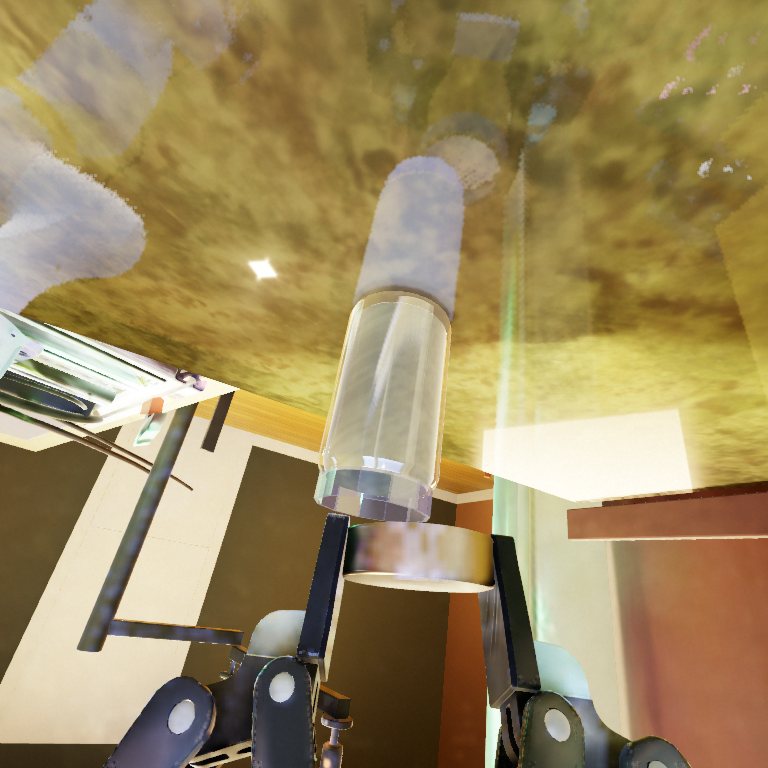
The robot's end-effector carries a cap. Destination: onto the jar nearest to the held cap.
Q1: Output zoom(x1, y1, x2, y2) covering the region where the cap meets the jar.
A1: zoom(150, 338, 580, 768)
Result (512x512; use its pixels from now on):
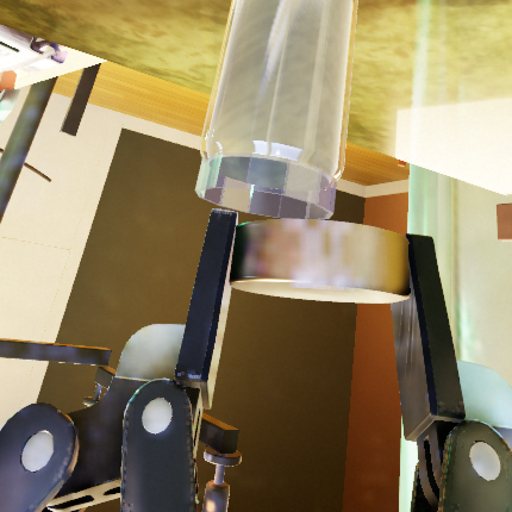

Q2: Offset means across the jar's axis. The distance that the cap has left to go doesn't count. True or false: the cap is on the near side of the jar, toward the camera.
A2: True

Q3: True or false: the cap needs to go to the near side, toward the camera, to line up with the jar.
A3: False

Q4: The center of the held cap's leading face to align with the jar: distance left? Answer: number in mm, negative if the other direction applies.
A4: 15.8

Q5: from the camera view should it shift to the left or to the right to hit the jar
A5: to the left

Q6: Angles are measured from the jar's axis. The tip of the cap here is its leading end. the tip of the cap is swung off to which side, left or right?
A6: left

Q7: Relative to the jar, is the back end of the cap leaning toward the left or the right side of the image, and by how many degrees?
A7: Toward the right side, 4.4 degrees

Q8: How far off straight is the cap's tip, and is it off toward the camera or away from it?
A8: 3.9°, away from the camera

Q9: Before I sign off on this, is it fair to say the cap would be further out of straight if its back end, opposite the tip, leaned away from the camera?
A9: No

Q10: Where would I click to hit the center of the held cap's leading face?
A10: (318, 238)

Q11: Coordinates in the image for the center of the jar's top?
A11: (263, 205)

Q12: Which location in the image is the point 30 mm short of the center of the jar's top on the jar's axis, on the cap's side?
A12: (243, 327)

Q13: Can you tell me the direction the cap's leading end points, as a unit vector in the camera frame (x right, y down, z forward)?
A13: [0.08, -0.86, 0.51]

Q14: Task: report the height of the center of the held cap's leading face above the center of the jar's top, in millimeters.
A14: 7.1 mm

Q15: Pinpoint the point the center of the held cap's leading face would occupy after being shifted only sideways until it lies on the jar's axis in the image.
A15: (259, 232)

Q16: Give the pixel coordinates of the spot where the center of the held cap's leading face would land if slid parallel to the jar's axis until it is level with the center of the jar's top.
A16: (322, 210)

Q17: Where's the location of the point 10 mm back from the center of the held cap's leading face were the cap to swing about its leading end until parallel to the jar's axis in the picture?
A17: (314, 281)
